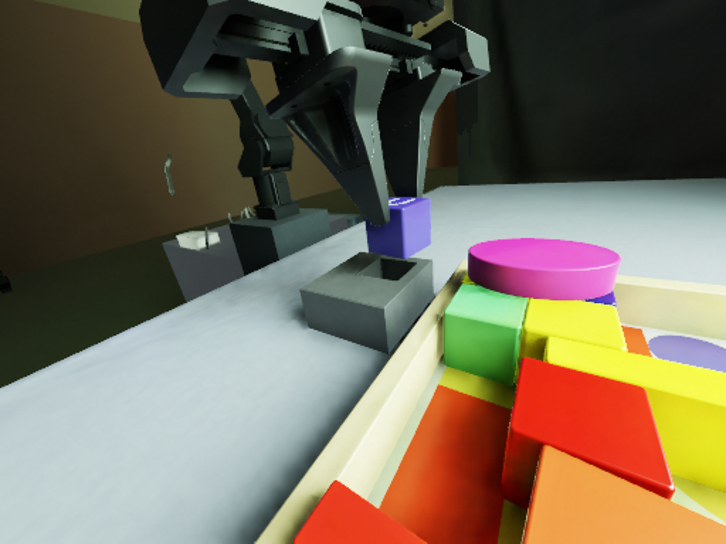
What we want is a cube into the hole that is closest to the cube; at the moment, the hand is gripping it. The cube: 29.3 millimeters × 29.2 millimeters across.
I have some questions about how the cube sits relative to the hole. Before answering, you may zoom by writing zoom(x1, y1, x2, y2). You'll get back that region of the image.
zoom(330, 150, 480, 300)
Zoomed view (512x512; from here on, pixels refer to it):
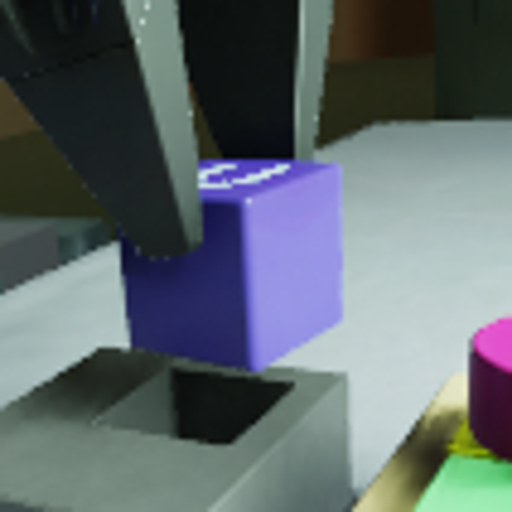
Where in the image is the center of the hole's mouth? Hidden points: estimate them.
(194, 403)
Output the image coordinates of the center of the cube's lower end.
(235, 336)
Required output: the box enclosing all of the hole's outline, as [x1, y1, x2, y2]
[87, 367, 298, 447]
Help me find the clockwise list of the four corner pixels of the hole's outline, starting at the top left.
(87, 423), (167, 367), (298, 383), (229, 447)
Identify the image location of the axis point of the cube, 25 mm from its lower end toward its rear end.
(227, 201)
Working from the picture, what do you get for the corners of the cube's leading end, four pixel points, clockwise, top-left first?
(125, 349), (219, 303), (346, 322), (256, 376)
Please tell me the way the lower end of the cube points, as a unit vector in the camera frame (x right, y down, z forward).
[0.11, 0.91, 0.40]
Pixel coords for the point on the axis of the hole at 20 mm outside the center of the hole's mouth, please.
(186, 303)
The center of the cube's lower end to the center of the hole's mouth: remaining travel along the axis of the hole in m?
0.013 m
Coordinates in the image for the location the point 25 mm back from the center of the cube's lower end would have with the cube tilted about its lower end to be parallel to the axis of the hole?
(227, 201)
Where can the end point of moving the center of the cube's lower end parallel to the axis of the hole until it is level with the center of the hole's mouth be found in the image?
(240, 401)
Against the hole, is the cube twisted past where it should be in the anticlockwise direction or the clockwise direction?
clockwise
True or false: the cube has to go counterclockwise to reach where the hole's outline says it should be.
True.
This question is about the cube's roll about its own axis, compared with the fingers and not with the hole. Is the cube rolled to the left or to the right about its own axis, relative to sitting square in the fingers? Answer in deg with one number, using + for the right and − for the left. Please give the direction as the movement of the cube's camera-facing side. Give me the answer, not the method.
-1
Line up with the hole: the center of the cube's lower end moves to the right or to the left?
left
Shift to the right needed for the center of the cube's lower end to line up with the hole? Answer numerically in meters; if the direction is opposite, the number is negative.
-0.009
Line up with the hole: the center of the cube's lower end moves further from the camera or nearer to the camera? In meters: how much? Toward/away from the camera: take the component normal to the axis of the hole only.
Hard to tell from this view: somewhere between 0.008 m nearer and 0.003 m further. A closer look or another angle would help.
